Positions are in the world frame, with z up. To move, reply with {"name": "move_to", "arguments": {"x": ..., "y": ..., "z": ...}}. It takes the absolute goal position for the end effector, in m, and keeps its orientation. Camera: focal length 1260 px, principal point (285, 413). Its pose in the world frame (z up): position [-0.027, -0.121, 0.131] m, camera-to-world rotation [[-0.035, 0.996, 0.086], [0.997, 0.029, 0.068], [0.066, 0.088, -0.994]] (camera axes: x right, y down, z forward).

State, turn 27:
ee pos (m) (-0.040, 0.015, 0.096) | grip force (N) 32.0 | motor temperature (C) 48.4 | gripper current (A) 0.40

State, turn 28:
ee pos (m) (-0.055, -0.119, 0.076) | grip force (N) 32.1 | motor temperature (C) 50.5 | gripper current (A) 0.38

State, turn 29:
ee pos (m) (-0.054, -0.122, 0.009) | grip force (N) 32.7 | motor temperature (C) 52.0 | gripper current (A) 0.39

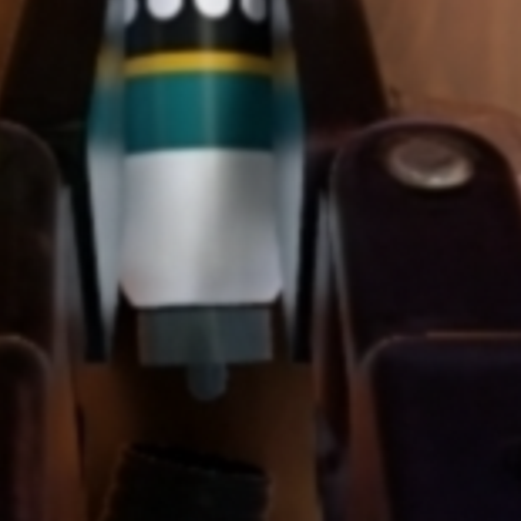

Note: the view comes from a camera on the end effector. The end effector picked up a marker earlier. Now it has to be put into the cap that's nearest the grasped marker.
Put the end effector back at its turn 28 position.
{"name": "move_to", "arguments": {"x": -0.055, "y": -0.119, "z": 0.076}}
